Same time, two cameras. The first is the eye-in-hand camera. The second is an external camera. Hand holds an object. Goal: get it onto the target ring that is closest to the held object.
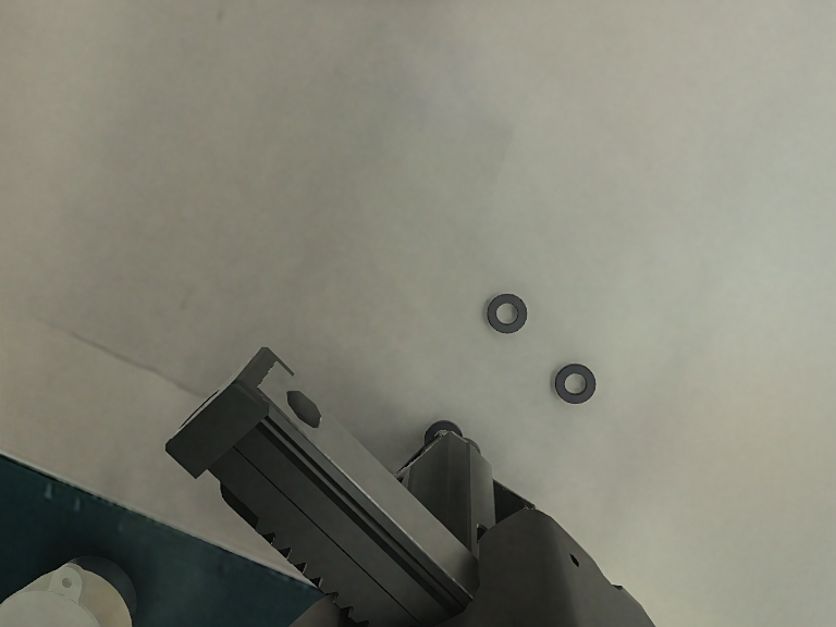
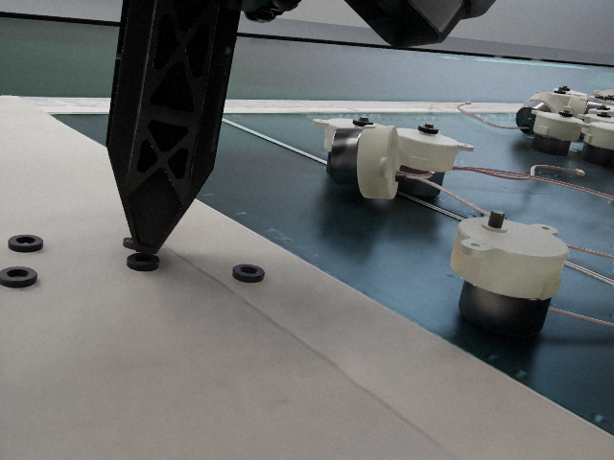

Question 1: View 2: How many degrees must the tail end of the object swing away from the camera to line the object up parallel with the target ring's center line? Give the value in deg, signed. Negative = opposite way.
-12

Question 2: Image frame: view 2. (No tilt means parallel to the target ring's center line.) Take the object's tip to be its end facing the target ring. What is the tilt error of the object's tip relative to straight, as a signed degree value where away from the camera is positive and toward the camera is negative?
-12°

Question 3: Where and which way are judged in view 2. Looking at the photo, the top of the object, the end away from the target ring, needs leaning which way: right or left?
left

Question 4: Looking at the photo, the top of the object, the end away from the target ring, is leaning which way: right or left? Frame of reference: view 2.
right

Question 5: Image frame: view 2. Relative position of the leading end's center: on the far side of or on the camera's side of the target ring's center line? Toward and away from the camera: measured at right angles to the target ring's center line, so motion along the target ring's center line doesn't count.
far side

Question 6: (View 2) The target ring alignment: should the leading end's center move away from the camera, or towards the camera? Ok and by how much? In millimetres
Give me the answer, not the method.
towards, 5.1 mm
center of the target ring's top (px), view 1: (443, 440)
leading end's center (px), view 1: (461, 454)
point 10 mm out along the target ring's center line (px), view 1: (439, 452)
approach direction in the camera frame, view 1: [0.13, -0.09, 0.99]
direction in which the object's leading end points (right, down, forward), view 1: [0.07, -0.30, 0.95]
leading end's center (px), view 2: (138, 247)
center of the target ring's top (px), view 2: (143, 258)
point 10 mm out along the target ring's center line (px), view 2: (146, 226)
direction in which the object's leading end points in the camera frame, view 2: [-0.19, 0.97, 0.11]
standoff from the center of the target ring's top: 1.2 mm
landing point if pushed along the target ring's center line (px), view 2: (138, 251)
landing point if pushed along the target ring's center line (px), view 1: (461, 453)

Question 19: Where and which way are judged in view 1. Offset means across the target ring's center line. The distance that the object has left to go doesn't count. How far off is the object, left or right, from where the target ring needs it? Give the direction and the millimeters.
5.1 mm right

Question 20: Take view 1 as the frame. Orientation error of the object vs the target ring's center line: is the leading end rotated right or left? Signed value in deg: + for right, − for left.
-7

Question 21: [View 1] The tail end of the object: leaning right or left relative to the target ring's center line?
right

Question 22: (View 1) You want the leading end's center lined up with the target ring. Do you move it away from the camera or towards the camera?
towards

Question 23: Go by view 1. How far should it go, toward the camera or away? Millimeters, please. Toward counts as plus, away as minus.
+1.5 mm

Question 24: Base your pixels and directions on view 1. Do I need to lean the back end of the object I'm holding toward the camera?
Yes.

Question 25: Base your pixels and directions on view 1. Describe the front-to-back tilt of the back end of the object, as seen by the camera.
Leaning away from the camera
